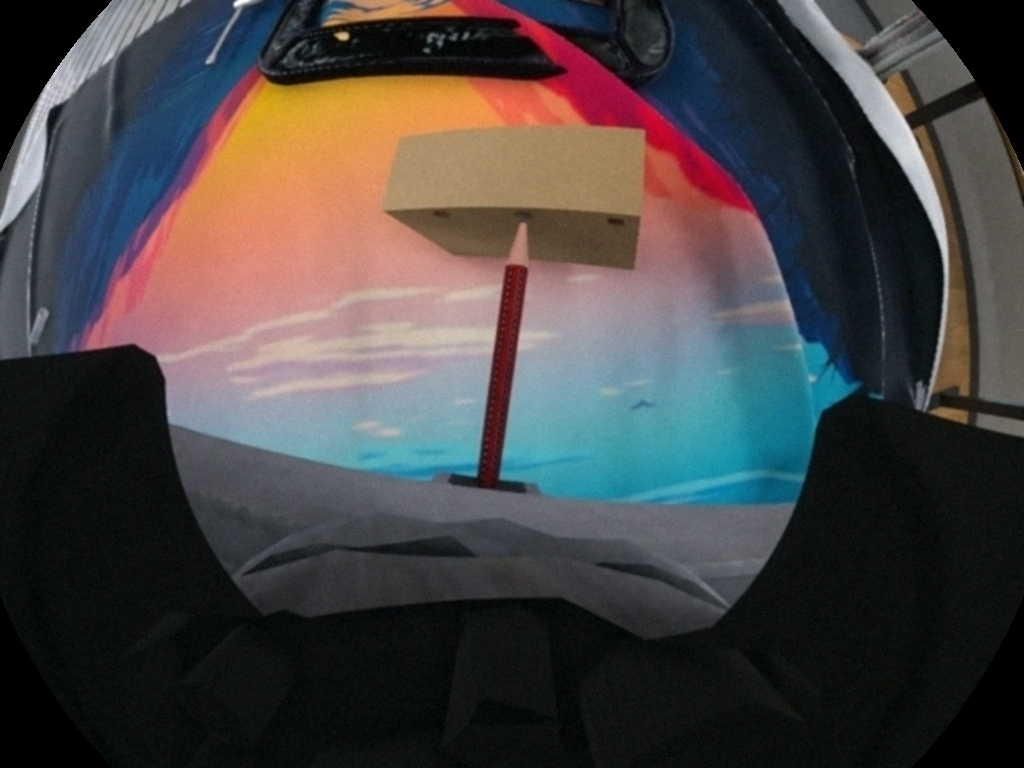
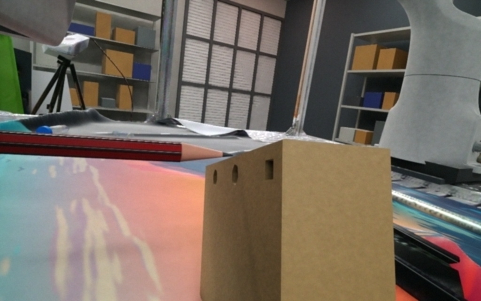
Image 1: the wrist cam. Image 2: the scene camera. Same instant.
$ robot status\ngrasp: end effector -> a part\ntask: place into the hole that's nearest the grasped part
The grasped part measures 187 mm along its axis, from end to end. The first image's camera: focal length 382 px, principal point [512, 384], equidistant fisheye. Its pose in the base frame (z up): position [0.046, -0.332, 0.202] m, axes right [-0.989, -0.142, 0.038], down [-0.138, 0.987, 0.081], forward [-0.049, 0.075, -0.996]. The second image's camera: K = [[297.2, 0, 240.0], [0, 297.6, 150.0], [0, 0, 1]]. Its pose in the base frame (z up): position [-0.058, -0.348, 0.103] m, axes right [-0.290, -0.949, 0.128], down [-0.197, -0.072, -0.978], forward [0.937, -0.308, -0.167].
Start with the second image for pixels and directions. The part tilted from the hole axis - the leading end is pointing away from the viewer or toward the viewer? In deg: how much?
0 degrees

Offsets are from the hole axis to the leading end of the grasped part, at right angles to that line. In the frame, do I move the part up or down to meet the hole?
down

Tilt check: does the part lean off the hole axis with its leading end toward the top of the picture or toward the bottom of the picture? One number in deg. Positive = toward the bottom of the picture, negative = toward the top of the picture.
-1

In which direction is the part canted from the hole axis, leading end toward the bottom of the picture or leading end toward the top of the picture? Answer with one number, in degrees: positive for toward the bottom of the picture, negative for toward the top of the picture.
-1

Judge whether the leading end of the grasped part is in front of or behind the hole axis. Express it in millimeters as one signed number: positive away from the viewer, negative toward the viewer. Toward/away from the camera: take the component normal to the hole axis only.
-1.7

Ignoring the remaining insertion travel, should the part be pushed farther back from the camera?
Yes.
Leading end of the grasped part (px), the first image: [524, 212]
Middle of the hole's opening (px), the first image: [524, 215]
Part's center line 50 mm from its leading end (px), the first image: [503, 363]
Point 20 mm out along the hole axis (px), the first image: [515, 269]
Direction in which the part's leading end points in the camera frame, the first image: [0.14, -0.99, -0.09]
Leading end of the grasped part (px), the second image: [232, 155]
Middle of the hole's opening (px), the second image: [234, 174]
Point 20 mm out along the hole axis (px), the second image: [180, 171]
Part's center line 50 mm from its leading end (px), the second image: [80, 146]
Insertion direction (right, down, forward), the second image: [0.95, 0.07, 0.31]
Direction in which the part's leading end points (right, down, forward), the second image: [0.95, 0.06, 0.31]
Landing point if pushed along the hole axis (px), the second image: [237, 155]
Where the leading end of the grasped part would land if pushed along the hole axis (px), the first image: [525, 207]
